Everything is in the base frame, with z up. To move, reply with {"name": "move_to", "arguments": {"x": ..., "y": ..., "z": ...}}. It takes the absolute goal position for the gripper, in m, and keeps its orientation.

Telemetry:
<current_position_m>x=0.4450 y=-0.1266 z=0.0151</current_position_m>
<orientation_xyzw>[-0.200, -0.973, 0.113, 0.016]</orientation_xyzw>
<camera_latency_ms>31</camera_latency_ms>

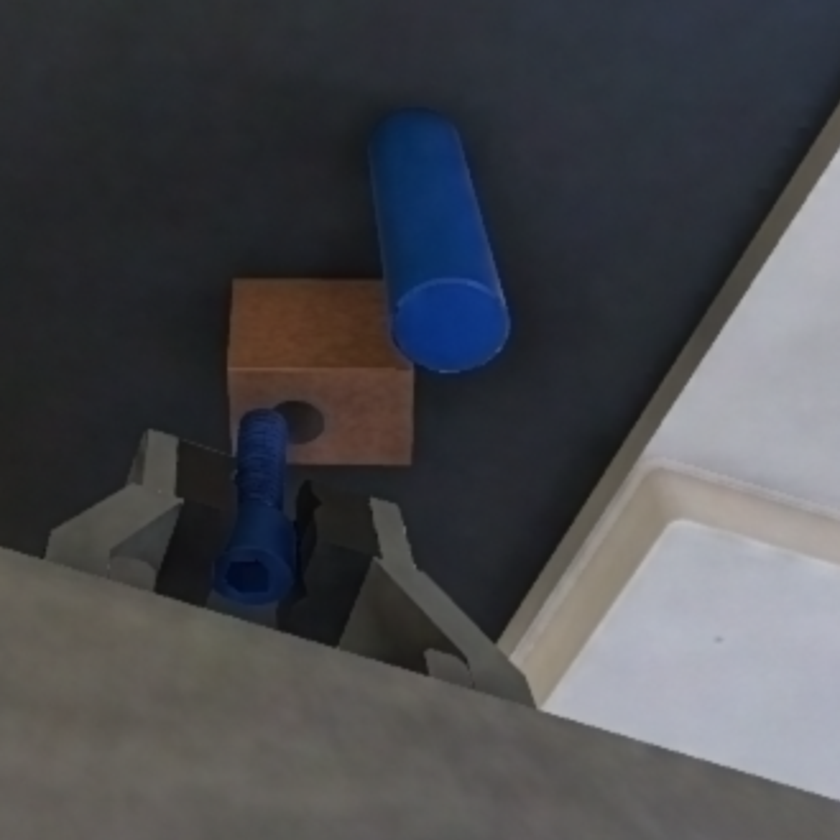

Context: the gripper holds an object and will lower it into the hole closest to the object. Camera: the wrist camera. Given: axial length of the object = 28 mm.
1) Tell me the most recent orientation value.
[-0.200, -0.973, 0.113, 0.016]
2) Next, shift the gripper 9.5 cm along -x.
{"name": "move_to", "arguments": {"x": 0.3500, "y": -0.1266, "z": 0.0151}}
